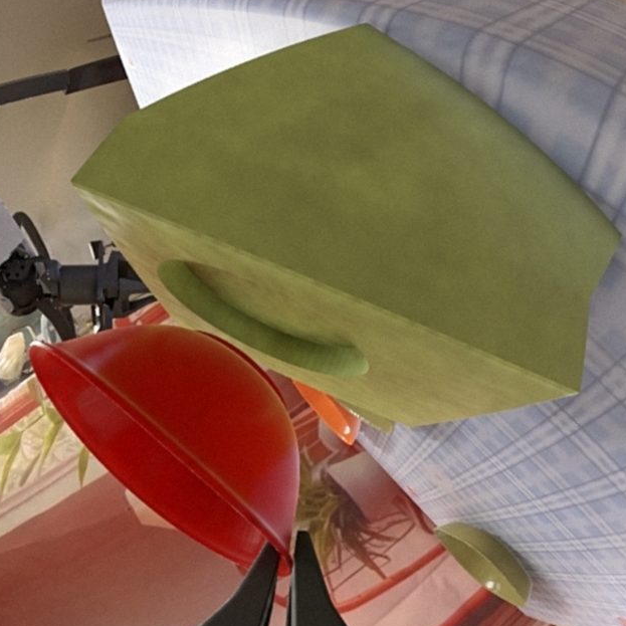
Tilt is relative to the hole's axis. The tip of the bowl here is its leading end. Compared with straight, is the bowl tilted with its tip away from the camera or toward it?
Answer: It's tilted with its tip away from the camera.

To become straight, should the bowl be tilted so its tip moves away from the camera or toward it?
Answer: It should be tilted so its tip moves toward the camera.

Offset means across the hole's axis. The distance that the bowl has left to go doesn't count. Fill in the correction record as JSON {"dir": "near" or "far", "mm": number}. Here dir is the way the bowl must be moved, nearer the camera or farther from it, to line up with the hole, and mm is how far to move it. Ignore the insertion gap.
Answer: {"dir": "near", "mm": 21.2}

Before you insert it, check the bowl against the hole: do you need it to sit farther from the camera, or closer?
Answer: Closer

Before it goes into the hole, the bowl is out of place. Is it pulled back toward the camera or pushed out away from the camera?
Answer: Pushed out

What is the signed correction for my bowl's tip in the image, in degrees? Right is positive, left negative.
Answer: -13°

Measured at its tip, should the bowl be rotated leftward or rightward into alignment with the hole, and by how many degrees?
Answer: Leftward, 13°

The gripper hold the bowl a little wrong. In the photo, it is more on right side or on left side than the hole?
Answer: Left side

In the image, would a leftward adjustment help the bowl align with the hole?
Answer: No
